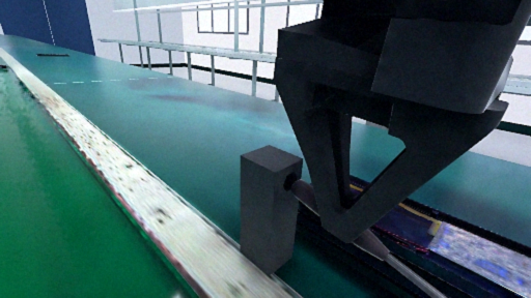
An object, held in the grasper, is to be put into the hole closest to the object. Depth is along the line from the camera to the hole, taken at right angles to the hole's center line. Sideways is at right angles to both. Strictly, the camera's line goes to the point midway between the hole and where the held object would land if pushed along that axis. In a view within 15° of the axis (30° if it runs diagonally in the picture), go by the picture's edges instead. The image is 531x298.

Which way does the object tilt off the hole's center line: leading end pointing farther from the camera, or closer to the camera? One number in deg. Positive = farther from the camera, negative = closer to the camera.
-8
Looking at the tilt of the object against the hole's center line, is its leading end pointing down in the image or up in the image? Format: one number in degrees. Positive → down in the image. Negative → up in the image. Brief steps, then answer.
Leading end at (295, 184)
50 mm back along its center line: (379, 251)
If it were straight, that would be at (389, 232)
The difference has a component of 21.8 px down in the image
At about 2.35 px/mm, that's 21.8 / 2.35 = 9.3 mm
Its rear end leans asin(9.3 / 50) = 11° that way, so its leading end points up in the image
Answer: -11
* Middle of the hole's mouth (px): (290, 181)
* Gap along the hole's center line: 3.5 mm
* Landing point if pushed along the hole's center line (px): (290, 182)
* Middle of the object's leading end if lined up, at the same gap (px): (295, 184)
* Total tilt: 13°
